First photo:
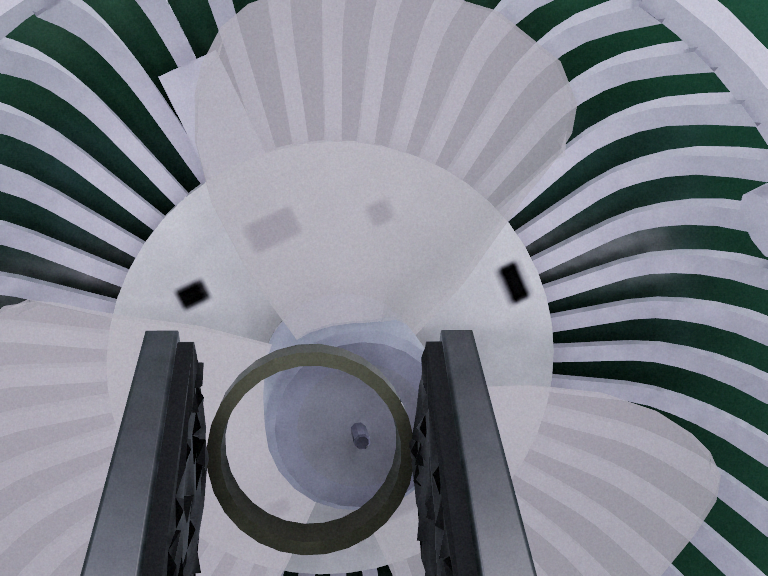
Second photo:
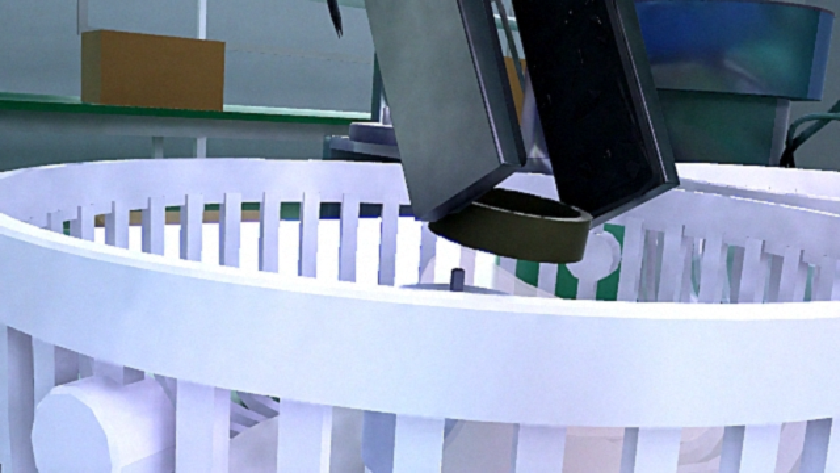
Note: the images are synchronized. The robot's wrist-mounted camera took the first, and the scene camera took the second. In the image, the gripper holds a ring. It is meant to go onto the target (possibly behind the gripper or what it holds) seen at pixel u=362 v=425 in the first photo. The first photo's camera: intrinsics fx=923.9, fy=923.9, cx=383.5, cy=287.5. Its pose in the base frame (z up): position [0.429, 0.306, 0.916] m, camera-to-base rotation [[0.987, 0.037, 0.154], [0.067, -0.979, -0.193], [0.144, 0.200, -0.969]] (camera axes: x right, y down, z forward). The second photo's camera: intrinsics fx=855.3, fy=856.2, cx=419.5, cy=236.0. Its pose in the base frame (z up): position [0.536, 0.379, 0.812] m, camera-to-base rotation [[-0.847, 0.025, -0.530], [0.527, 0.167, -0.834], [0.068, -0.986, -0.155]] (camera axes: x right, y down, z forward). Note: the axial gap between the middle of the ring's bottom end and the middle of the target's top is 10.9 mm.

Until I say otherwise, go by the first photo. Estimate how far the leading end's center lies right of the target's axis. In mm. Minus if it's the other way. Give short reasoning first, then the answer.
Leading end at [311, 440], target at [362, 425]
Gap along the axis ≈ 10.9 mm
Pushed straight on, it lands at [306, 415]
Its miss has a component of 50.8 px left
Scale that way ≈ 6.37 px/mm
Offset = 50.8 / 6.37 = 8.0 mm
Answer: -8.0

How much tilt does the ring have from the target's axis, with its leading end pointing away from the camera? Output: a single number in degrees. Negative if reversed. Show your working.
If it were straight, the ring would be seen about 21° from end-on
It's seen about 15° from end-on
Its tail end leans 21 - 15 = 6° towards the camera, so its leading end points away from the camera
Answer: 6

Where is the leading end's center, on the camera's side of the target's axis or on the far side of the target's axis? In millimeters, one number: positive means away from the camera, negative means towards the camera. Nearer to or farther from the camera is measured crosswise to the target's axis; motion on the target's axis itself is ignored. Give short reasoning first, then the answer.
The first photo: leading end at [311, 440], target at [362, 425]
The second photo: leading end at [505, 240], target at [455, 300]
Let g be the gap along the axis, d the offset away from the first photo's camera, and s the offset to the right in the first photo
s ≈ -8.0 mm
In the first photo it looks -0.5 mm out along the axis: 0.36 g + 0.93 d + 0.07 s = -0.5
In the second photo it looks 11.5 mm out along the axis: 0.97 g + 0.14 d - 0.18 s = 11.5
Solving: g = 11.0 mm, d = -4.2 mm
Answer: -4.2

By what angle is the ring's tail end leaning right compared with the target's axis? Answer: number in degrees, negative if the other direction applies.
-2
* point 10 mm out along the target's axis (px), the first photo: [370, 449]
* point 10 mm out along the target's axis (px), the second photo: [459, 245]
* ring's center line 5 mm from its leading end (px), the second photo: [510, 213]
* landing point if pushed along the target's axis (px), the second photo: [500, 299]
